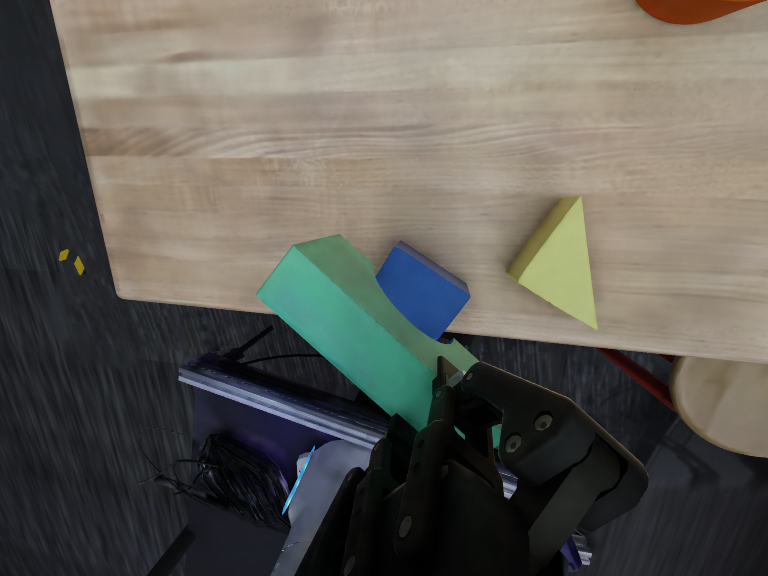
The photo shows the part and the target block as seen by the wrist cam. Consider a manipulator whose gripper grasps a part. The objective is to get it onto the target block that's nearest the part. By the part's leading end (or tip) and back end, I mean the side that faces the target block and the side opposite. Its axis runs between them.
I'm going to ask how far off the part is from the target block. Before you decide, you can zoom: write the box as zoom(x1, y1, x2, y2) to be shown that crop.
zoom(250, 230, 530, 510)
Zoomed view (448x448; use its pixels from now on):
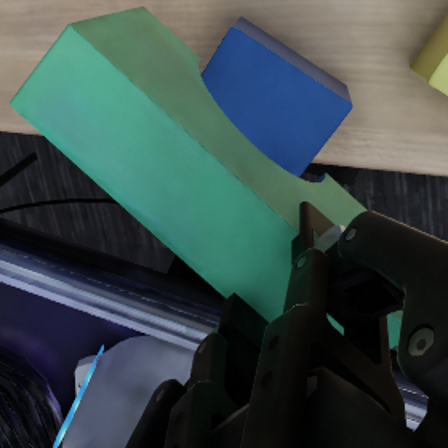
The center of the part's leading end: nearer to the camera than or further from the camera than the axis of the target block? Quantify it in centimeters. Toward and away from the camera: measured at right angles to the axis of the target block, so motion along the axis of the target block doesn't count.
Further, 0.14 cm
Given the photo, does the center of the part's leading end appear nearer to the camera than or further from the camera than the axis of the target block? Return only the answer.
Further
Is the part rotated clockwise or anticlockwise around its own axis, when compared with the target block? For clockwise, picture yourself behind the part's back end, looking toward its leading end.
Clockwise
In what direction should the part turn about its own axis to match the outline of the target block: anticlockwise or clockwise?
Anticlockwise
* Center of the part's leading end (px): [237, 140]
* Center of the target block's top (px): [253, 122]
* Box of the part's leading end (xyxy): [98, 5, 380, 266]
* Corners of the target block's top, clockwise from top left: [231, 24], [356, 105], [273, 212], [160, 138]
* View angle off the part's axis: 21.6°
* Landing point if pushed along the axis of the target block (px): [244, 122]
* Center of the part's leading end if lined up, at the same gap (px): [247, 141]
